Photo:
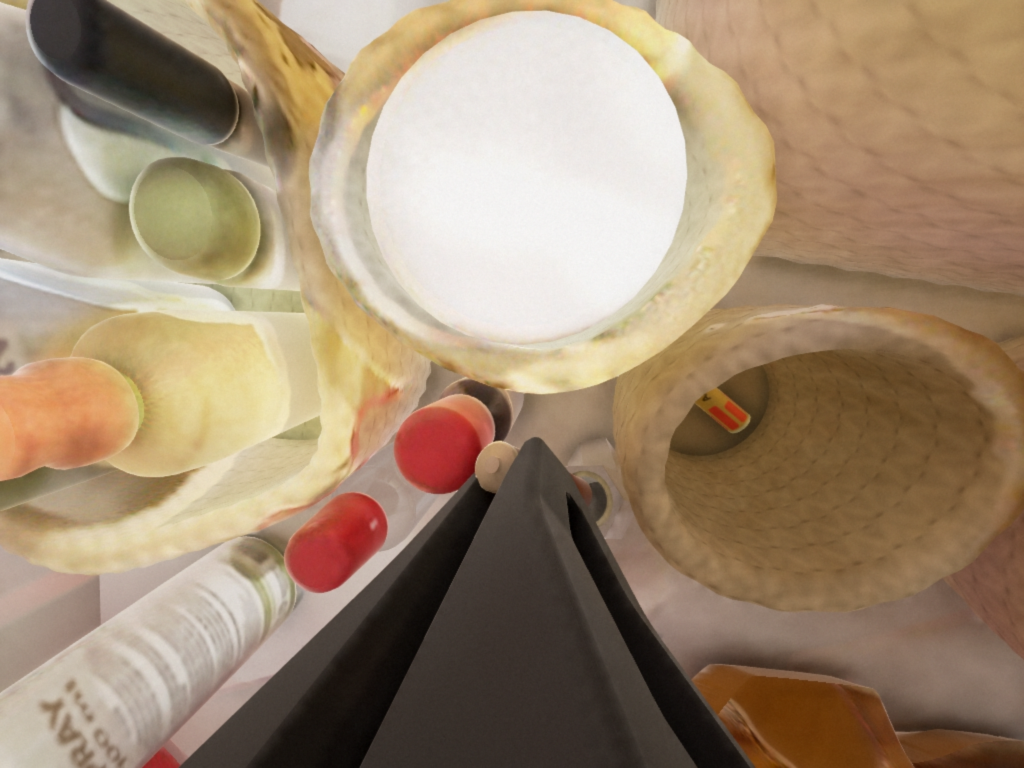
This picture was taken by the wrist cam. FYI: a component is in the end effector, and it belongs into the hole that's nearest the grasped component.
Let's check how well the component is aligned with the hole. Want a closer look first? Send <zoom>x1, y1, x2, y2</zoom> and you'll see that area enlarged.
<zoom>550, 460, 650, 560</zoom>
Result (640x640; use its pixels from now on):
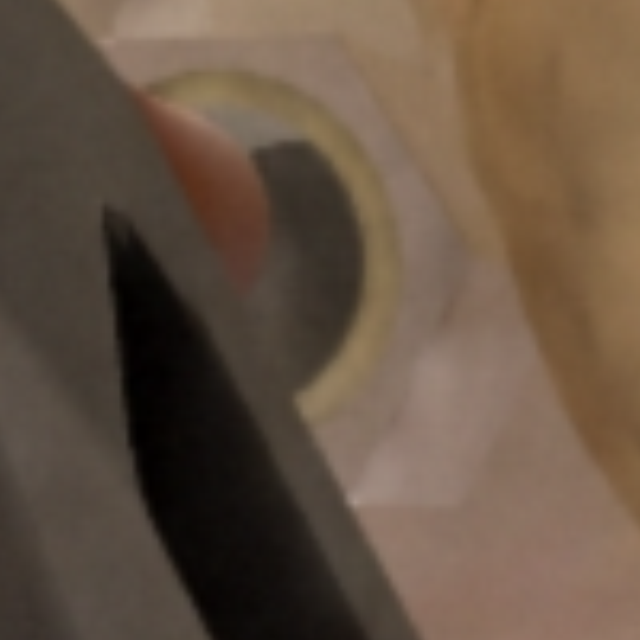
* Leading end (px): (166, 227)
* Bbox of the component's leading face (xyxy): [62, 113, 274, 345]
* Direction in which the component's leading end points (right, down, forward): [0.50, 0.37, 0.78]
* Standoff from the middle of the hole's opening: 0.0117 m
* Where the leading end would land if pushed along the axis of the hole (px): (253, 251)
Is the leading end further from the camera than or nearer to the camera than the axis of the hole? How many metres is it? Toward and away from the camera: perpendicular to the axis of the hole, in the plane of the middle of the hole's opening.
Nearer, 0.0017 m
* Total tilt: 2°
